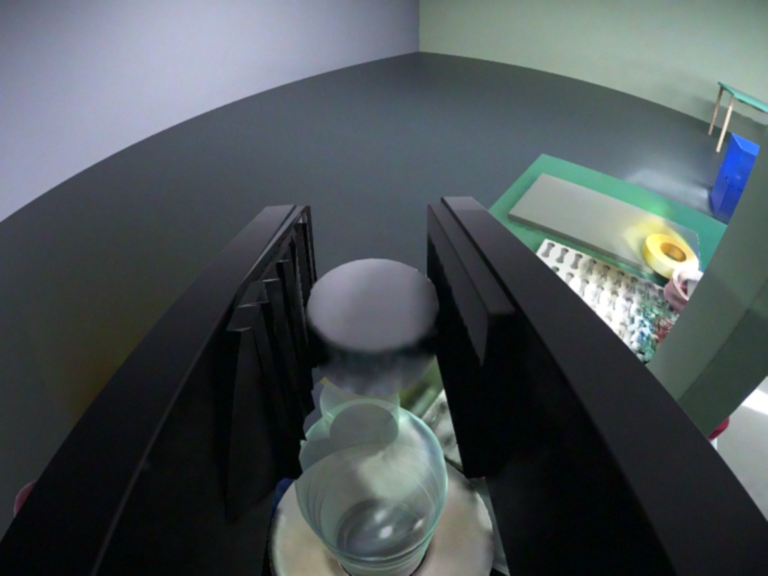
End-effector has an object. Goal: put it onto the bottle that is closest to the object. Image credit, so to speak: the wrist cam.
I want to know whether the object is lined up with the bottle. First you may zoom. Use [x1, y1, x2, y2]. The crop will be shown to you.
[220, 260, 480, 520]
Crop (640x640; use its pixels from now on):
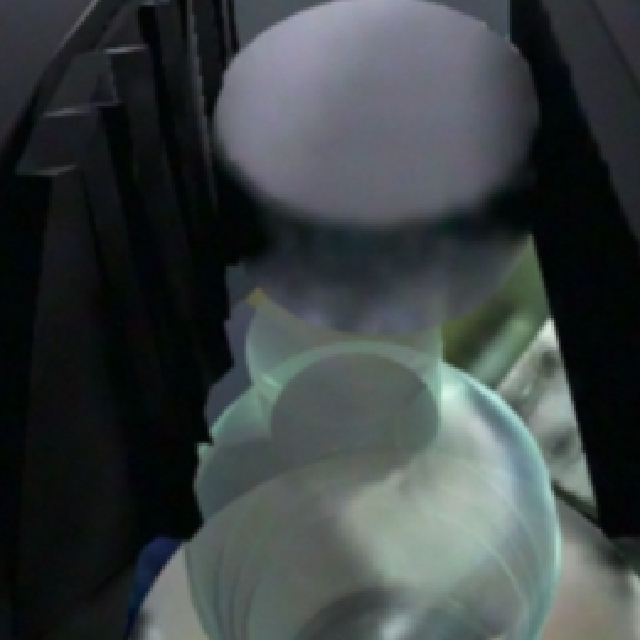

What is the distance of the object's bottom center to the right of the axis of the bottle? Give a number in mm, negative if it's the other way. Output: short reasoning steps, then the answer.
Bottom at (381, 214), bottle at (343, 341)
Gap along the axis ≈ 30.1 mm
Pushed straight on, it lands at (392, 391)
Its miss has a component of 43.9 px to the right
Scale that way ≈ 9.15 px/mm
Offset = 43.9 / 9.15 = 4.8 mm
=> 4.8

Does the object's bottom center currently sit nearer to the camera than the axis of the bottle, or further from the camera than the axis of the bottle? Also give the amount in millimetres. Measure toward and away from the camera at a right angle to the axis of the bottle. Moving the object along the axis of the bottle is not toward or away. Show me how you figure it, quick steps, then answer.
Bottom at (381, 214), bottle at (343, 341)
Gap along the axis ≈ 30.1 mm
Pushed straight on, it lands at (392, 391)
Its miss has a component of 54.9 px nearer to the camera
Scale that way ≈ 7.74 px/mm
Offset = 54.9 / 7.74 = 7.1 mm
=> 7.1 mm nearer
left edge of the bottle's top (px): (244, 349)
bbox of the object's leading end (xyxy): [232, 108, 530, 342]
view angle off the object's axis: 39°
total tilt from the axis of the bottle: 1°
